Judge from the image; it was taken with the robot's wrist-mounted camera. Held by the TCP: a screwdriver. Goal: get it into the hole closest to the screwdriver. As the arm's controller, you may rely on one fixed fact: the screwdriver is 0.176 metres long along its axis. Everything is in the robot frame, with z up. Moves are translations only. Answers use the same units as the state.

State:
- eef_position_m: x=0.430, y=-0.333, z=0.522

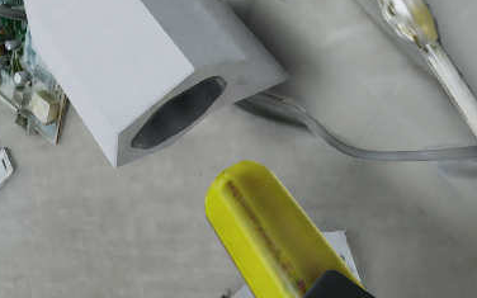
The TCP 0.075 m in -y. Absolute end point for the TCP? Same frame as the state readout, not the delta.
x=0.430, y=-0.408, z=0.522
